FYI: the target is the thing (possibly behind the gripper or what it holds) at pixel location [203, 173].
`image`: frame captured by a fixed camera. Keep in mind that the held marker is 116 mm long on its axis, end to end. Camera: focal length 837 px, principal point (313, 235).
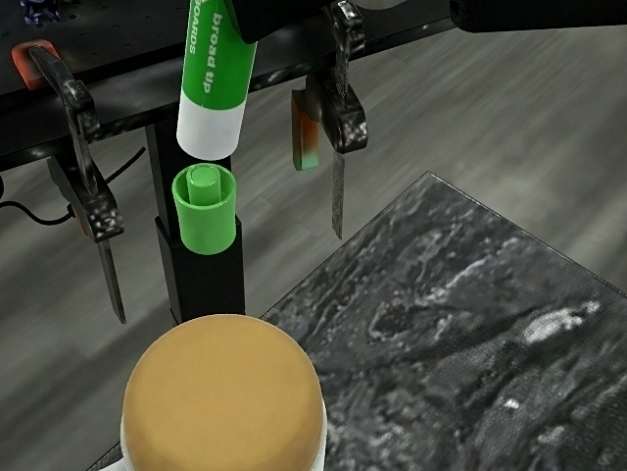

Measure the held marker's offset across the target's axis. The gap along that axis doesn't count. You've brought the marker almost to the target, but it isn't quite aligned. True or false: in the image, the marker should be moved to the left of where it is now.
True
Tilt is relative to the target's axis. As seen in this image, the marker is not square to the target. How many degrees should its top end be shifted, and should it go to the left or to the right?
9 degrees, to the left
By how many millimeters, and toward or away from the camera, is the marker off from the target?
1 mm away from the camera.
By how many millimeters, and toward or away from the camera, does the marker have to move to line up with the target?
1 mm toward the camera.
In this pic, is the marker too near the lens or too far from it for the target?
Too far
